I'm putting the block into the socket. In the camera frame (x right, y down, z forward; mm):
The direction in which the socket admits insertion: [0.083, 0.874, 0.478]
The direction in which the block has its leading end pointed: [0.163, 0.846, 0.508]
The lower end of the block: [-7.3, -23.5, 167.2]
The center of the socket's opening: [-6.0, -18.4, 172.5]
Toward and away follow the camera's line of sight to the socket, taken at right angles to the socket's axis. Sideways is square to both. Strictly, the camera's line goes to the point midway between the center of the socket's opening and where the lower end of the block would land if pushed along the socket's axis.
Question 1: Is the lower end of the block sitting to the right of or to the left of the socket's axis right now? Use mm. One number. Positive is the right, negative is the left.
-0.9
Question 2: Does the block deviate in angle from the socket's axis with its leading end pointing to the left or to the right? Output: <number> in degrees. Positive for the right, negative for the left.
4.8
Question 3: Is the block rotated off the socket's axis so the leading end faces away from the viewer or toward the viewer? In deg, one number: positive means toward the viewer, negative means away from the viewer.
-1.9
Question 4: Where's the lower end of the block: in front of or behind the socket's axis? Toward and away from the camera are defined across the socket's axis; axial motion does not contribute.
in front
